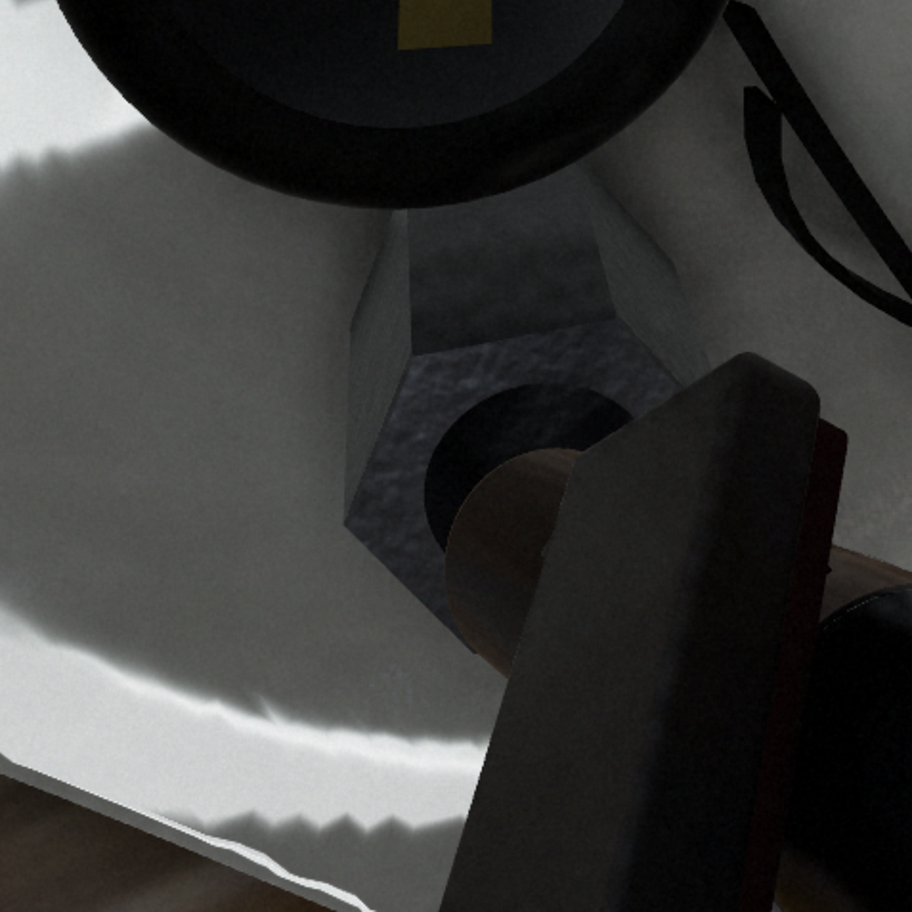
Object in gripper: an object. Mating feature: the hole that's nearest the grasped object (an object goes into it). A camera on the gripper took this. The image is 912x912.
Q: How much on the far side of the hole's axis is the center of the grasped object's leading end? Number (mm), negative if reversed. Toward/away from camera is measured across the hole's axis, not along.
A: -0.6

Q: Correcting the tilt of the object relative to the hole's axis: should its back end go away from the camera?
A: yes

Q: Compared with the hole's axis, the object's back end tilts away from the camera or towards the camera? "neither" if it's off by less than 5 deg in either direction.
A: towards

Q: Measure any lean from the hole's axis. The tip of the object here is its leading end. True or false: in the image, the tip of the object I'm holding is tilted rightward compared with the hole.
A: False

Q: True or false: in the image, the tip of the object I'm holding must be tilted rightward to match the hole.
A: True
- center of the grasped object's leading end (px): (546, 559)
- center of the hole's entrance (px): (543, 490)
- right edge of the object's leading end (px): (647, 535)
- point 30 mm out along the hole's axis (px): (578, 722)
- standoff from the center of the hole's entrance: 11.0 mm
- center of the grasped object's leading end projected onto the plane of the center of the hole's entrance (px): (535, 485)
